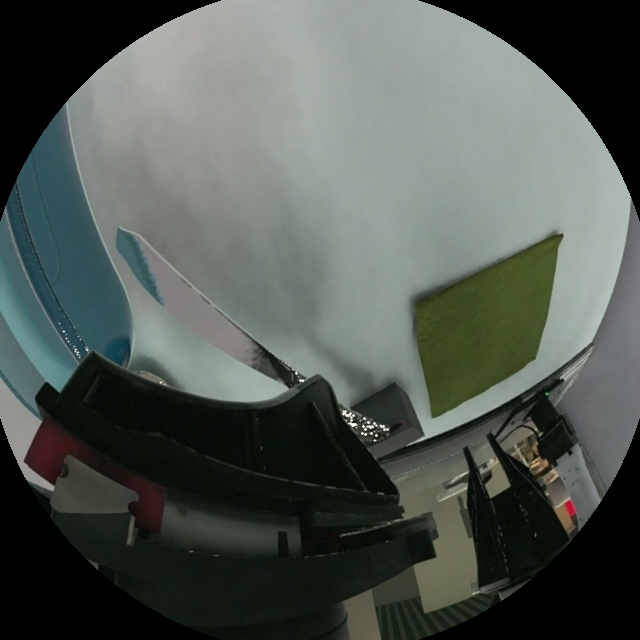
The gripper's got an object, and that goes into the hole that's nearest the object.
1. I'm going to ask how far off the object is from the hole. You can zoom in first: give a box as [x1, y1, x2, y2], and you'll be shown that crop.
[330, 390, 430, 490]
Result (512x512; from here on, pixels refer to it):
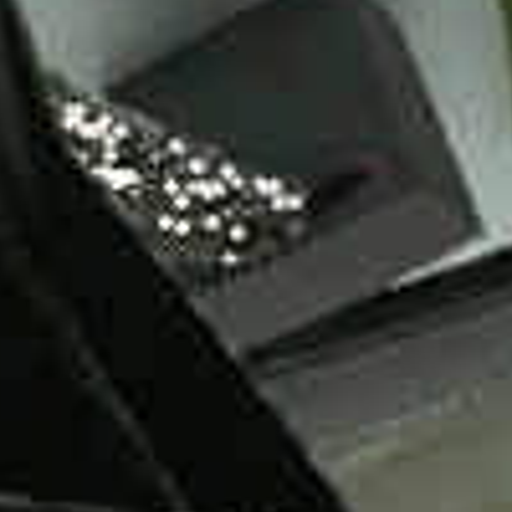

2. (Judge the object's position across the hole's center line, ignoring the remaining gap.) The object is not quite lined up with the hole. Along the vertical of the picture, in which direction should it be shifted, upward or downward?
Upward

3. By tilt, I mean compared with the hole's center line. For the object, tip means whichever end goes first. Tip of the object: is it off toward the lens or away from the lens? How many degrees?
Toward the lens, 2.5°

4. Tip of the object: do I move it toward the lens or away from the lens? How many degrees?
Away from the lens, 2.5°

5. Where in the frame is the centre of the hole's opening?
[303, 208]

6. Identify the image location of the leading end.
[278, 244]

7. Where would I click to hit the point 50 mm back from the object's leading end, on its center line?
[107, 149]

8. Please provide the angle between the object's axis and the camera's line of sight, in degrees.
33.3°

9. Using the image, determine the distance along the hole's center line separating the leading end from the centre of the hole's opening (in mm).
0.8 mm

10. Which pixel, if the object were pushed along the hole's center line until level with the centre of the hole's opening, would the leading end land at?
[280, 245]

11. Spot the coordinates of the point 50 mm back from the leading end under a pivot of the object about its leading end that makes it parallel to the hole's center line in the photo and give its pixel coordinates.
[116, 156]

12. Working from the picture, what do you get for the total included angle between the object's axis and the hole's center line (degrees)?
2.5°
